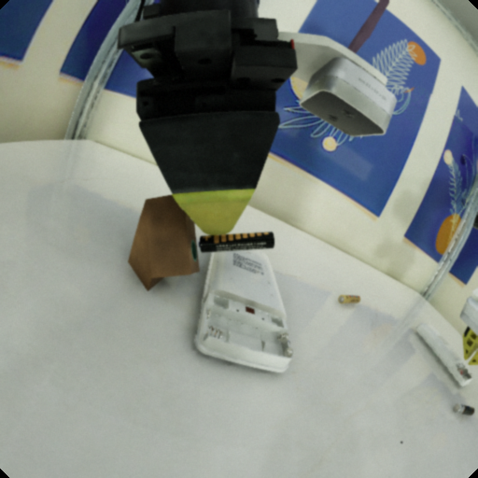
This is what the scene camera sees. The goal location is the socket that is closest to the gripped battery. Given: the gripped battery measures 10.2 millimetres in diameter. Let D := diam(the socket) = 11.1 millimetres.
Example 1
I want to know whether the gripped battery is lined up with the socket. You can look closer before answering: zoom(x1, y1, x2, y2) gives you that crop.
zoom(150, 180, 260, 290)
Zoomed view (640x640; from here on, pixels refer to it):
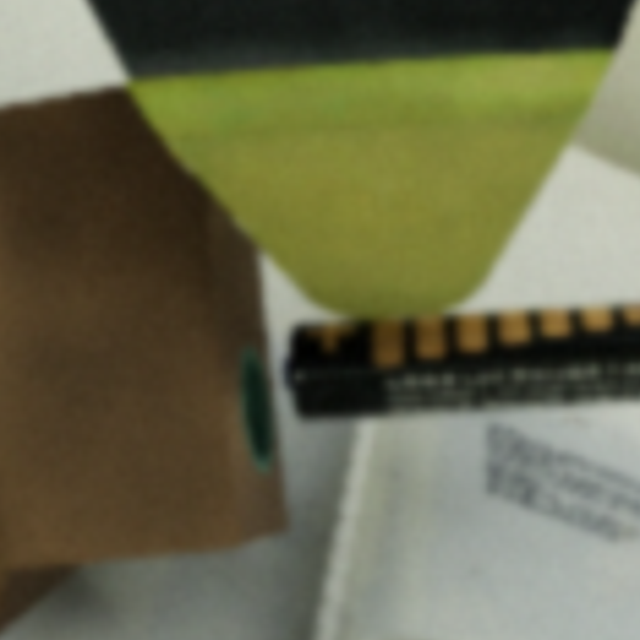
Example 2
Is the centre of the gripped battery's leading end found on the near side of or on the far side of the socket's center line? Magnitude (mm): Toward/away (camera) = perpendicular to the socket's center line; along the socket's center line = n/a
Unclear from this view: probably between 9 mm to the near side and 2 mm to the far side. A closer look or another angle would help.
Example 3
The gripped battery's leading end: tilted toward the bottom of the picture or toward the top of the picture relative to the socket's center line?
Up
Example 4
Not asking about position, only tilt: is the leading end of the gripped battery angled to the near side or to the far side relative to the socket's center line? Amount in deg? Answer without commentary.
4° to the near side
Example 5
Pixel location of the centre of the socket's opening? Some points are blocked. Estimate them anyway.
(256, 409)
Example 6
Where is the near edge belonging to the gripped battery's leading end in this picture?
(277, 374)
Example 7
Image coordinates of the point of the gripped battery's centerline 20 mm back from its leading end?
(480, 362)
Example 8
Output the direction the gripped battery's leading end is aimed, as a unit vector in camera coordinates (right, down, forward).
[-1.00, 0.06, -0.04]
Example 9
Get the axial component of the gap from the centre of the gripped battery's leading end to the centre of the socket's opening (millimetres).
4
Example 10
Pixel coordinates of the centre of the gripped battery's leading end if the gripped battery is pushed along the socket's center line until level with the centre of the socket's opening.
(250, 377)
